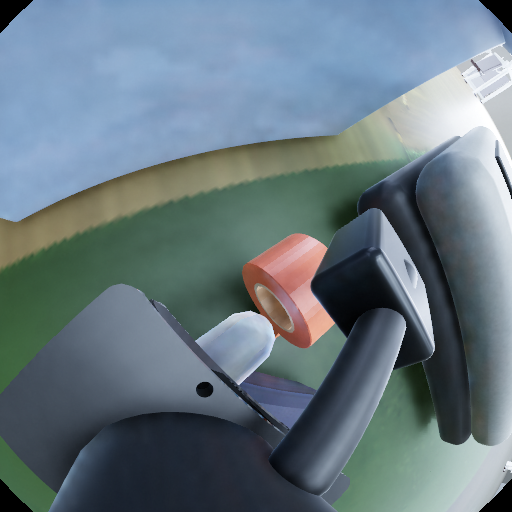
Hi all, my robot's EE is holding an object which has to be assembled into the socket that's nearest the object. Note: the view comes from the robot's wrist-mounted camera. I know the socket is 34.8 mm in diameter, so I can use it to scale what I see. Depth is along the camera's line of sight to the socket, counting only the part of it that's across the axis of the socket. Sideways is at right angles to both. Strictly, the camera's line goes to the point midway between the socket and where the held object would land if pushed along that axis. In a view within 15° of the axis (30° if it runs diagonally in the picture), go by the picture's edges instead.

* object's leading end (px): (266, 321)
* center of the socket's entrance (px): (273, 308)
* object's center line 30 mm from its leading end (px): (230, 352)
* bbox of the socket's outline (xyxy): [256, 286, 291, 329]
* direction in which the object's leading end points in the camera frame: [0.75, -0.55, 0.37]
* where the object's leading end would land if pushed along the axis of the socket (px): (278, 312)
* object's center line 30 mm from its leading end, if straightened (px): (228, 349)
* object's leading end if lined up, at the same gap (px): (262, 317)

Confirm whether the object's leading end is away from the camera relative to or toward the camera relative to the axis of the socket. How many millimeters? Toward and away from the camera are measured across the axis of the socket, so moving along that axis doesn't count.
toward, 2.7 mm

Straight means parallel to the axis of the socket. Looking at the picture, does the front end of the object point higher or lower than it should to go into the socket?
higher
